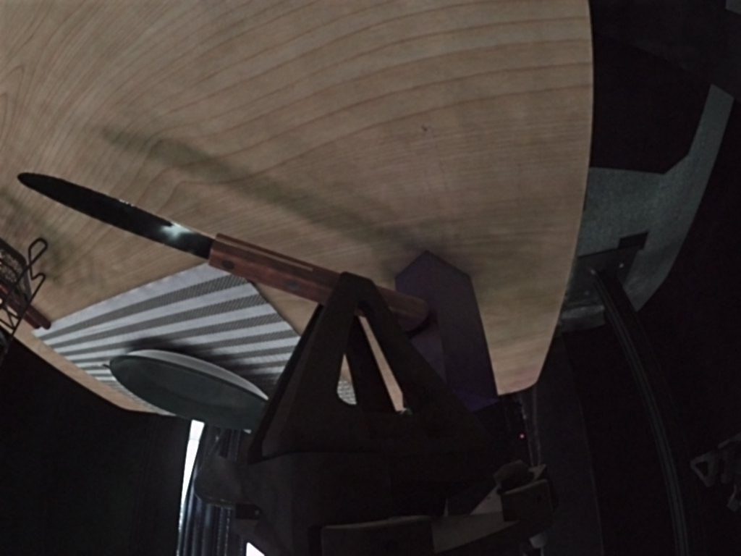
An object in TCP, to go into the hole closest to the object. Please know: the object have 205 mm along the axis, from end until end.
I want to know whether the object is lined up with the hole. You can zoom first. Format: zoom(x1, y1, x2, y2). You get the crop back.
zoom(380, 260, 480, 360)
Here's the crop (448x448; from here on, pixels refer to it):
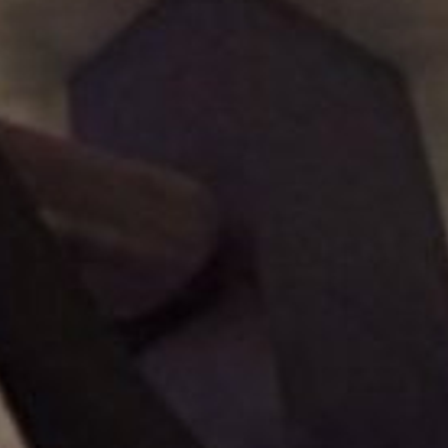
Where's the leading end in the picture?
(184, 258)
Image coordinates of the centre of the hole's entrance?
(164, 291)
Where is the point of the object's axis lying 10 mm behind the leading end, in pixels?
(107, 234)
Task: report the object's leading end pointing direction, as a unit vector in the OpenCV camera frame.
[0.87, 0.31, 0.39]
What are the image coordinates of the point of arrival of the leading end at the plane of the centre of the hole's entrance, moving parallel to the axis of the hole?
(196, 263)
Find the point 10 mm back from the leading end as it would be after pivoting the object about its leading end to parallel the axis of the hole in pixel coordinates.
(113, 227)
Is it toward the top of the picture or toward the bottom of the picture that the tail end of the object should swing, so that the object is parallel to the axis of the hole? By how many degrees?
5.0 degrees up
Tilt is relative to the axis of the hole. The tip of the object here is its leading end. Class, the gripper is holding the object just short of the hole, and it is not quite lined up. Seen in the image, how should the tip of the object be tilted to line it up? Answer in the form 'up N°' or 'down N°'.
down 5.0°
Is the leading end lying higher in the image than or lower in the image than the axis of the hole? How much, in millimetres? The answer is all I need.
4 mm higher
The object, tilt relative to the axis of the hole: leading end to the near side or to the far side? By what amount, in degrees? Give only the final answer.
3.6 degrees to the near side
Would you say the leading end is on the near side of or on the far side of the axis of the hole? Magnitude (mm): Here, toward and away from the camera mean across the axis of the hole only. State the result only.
3 mm to the near side
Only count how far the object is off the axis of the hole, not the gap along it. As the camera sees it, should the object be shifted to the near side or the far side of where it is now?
the far side
